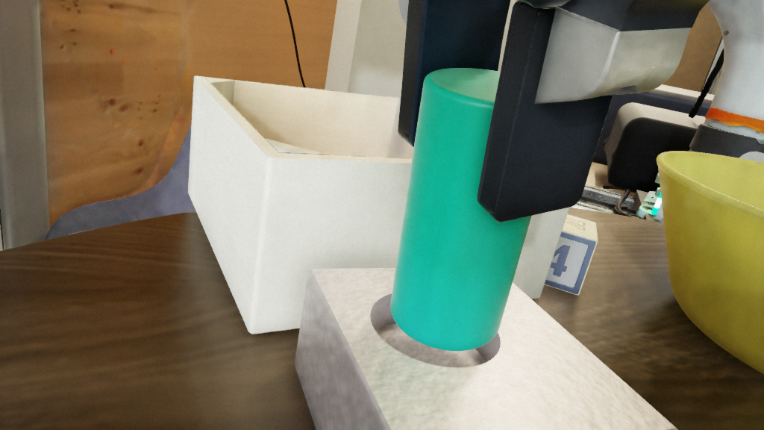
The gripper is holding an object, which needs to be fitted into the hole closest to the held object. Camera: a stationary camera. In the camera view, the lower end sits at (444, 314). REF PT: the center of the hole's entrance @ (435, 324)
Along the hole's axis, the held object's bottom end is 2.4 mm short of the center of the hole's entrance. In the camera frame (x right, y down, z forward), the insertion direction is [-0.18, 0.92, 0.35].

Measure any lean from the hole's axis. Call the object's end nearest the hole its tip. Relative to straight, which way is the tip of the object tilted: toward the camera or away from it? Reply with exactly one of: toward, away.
away

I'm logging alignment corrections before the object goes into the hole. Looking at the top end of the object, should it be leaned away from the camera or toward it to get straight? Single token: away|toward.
away

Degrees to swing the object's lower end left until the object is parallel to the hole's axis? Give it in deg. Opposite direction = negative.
2

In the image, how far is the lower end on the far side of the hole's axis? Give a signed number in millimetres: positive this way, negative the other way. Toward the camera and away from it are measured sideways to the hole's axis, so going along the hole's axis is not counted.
2

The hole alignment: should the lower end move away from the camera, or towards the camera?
towards

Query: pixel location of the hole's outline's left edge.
(371, 306)

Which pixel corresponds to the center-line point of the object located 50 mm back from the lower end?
(482, 130)

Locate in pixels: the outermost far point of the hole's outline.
(443, 295)

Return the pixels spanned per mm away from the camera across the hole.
2.0

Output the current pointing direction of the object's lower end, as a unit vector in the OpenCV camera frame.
[-0.10, 0.87, 0.48]

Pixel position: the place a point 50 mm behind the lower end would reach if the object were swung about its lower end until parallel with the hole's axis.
(493, 124)

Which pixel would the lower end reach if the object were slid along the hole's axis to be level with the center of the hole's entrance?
(442, 321)
